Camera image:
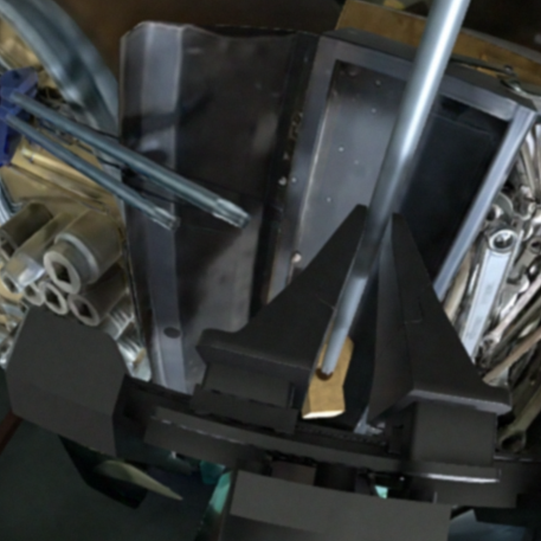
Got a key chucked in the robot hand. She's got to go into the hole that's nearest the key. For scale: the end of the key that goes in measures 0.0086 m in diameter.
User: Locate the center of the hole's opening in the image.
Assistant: (324, 371)
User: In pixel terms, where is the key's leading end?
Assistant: (327, 368)
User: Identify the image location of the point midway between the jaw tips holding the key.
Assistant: (381, 214)
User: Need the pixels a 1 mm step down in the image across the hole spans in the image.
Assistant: 1.5
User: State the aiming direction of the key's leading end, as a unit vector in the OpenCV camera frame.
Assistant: [-0.21, 0.58, 0.79]
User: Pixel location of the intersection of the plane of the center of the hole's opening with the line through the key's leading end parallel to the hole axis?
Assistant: (324, 371)
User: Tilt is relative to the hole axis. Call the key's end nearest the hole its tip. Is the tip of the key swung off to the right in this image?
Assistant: Yes.
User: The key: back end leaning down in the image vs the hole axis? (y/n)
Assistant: No
